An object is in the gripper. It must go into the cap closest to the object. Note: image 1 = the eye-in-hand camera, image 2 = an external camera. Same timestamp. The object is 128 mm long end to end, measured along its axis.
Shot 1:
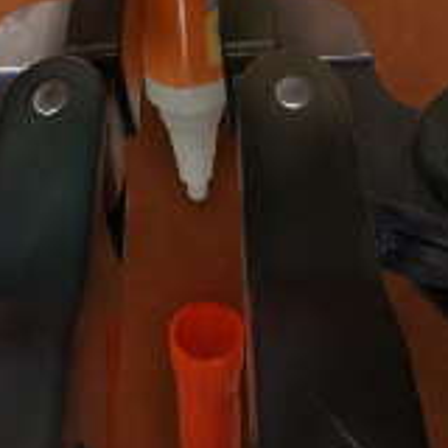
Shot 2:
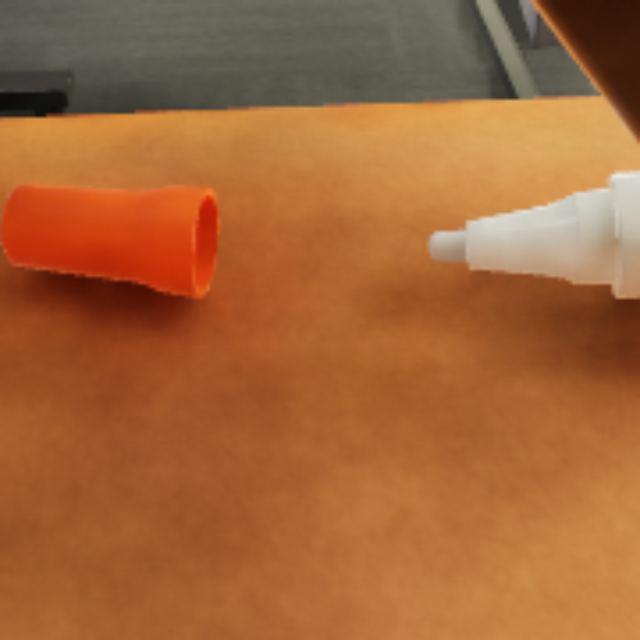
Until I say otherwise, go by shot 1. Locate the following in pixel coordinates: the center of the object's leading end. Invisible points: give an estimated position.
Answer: (197, 195)
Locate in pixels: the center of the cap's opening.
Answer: (206, 330)
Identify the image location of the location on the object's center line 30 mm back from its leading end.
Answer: (188, 56)
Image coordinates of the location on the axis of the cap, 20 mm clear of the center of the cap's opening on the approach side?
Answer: (203, 236)
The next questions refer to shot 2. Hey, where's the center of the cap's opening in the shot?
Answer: (205, 242)
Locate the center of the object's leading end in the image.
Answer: (429, 247)
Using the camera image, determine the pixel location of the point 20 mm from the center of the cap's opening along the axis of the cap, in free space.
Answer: (355, 255)
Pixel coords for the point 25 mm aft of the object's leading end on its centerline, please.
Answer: (621, 235)
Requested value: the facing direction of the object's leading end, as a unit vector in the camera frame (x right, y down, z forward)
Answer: [-0.99, 0.06, 0.13]
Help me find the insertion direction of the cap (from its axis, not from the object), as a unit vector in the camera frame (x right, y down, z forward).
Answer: [-0.99, -0.07, 0.09]
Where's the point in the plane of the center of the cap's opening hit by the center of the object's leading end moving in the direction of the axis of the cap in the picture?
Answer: (206, 229)
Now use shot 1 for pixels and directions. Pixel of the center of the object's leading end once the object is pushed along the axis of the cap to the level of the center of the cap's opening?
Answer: (202, 337)
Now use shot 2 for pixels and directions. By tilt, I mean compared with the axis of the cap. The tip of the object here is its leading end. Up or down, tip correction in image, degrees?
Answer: Up 7.1°
